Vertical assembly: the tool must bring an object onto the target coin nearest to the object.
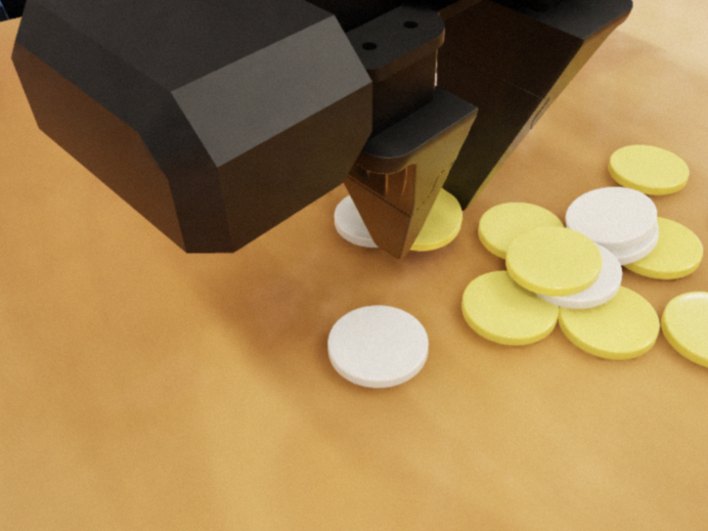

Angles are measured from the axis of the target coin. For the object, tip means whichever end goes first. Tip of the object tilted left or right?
Left
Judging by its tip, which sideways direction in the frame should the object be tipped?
Right
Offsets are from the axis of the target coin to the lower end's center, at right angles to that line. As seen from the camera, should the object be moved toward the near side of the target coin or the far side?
far
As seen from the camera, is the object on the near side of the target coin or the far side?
near
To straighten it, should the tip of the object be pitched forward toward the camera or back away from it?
The tip should be pitched forward toward the camera.
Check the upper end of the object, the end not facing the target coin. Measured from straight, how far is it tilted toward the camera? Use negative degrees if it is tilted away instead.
8.3°
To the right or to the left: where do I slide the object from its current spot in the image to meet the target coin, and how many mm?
To the left, 14 mm
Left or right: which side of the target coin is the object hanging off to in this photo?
right
